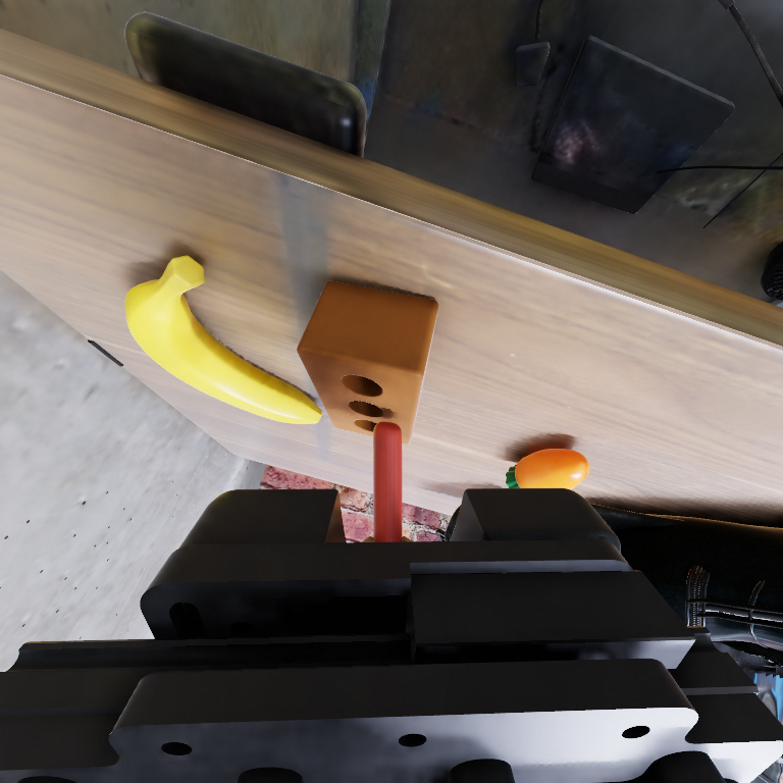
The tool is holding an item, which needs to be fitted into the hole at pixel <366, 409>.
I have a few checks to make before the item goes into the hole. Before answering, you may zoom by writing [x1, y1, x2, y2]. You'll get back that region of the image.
[300, 350, 520, 570]
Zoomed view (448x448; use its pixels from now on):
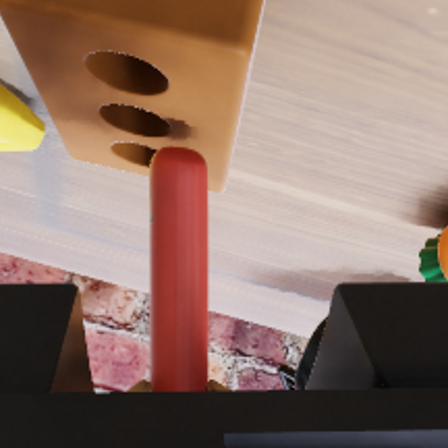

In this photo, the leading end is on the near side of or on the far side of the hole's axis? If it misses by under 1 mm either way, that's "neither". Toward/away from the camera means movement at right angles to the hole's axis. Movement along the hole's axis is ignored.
near side

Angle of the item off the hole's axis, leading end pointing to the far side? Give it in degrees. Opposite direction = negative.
-4

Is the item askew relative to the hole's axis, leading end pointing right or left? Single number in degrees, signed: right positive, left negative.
-10

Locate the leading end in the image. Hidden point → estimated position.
[178, 148]

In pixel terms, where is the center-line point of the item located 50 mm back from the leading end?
[163, 355]

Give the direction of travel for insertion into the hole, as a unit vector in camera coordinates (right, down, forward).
[0.23, -0.87, 0.43]

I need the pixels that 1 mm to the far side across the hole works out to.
1.3

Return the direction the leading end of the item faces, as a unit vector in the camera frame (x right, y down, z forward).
[0.07, -0.94, 0.35]

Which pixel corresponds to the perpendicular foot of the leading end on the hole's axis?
[129, 138]

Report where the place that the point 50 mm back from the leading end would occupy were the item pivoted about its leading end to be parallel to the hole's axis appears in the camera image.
[125, 349]

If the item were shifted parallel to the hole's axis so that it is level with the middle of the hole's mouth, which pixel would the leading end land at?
[183, 130]
